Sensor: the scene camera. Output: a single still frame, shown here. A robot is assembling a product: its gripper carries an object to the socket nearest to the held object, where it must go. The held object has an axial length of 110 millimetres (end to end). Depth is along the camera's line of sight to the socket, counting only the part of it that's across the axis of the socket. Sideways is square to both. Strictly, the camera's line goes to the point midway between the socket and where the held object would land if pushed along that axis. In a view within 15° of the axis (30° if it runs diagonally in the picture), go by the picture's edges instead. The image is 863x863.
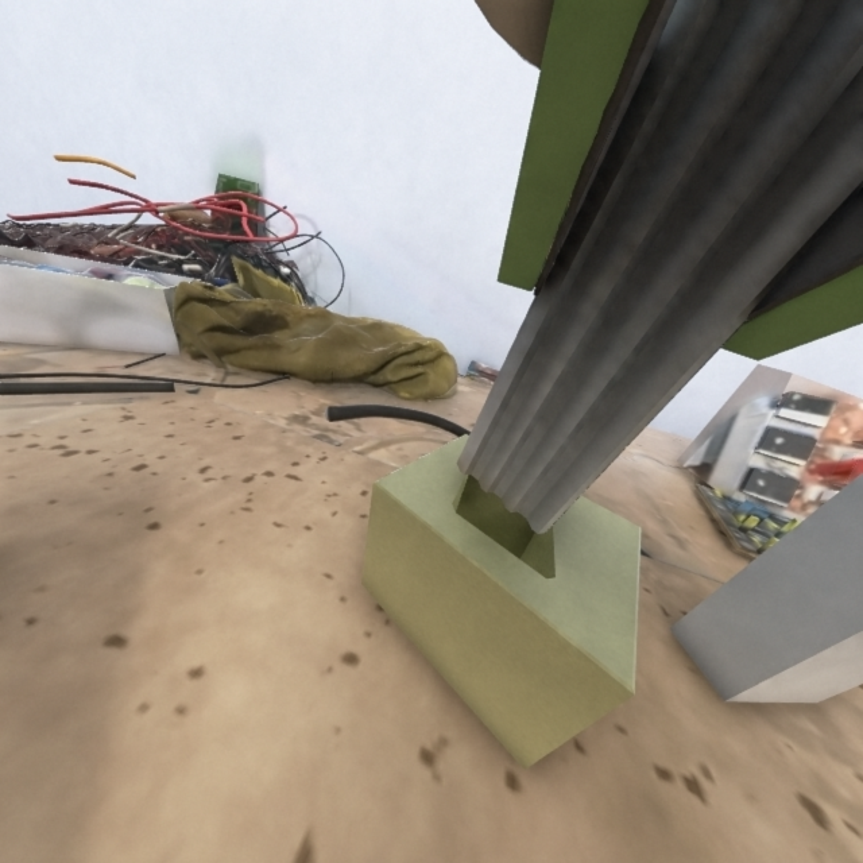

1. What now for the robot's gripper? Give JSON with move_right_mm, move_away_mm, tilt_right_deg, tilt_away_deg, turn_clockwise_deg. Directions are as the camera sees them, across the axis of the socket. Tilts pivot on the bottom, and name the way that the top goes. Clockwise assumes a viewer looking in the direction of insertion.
{"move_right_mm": 4.1, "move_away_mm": -6.1, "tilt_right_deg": -8, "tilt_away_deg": 4, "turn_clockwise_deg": 0}
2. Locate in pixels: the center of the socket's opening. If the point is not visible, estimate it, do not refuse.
[503, 504]
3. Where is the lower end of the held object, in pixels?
[503, 468]
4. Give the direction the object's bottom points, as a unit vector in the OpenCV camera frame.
[-0.28, 0.78, 0.57]
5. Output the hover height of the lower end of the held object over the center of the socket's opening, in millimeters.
8 mm
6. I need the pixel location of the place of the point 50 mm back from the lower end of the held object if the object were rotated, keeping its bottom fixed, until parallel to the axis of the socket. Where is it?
[578, 285]
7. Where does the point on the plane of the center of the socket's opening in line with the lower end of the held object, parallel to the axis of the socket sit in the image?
[495, 487]
